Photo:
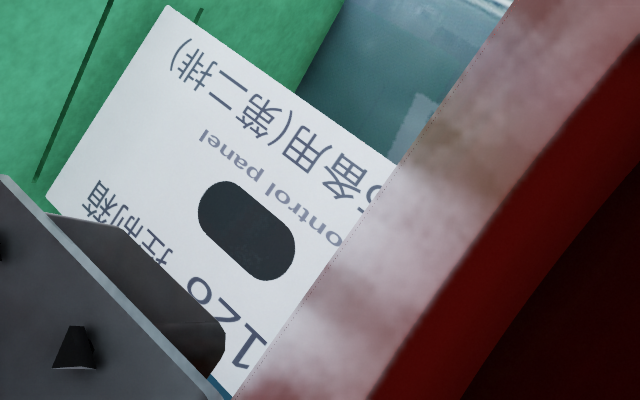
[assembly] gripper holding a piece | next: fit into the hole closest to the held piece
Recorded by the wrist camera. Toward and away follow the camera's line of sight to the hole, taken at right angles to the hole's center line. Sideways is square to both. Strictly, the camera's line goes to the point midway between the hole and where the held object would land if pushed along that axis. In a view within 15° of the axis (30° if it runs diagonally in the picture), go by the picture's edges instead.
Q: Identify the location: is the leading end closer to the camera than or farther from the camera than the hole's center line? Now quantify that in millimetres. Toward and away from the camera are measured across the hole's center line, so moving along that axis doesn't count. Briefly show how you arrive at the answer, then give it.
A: Leading end at (105, 102), hole at (74, 86)
Gap along the axis ≈ 10.0 mm
Pushed straight in, it lands at (89, 87)
Its miss has a component of 11.1 px farther from the camera
Scale that way ≈ 2.25 px/mm
Offset = 11.1 / 2.25 = 4.9 mm
Answer: 4.9 mm farther

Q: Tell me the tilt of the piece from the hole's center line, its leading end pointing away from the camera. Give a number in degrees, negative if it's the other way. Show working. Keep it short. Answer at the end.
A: If it were straight, the piece would be seen about 46° from end-on
It's seen about 45° from end-on
Its rear end leans 46 - 45 = 1° closer to the camera, so its leading end points farther from the camera
Answer: 1

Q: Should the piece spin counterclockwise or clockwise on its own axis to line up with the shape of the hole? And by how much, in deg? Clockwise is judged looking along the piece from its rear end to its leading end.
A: 12° counterclockwise

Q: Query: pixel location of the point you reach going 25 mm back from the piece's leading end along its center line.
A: (148, 140)

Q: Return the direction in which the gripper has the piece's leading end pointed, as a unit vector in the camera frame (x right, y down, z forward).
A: [-0.71, -0.56, 0.43]

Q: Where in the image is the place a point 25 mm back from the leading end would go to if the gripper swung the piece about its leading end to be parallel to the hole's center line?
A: (148, 141)

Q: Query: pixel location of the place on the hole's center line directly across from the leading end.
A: (90, 101)
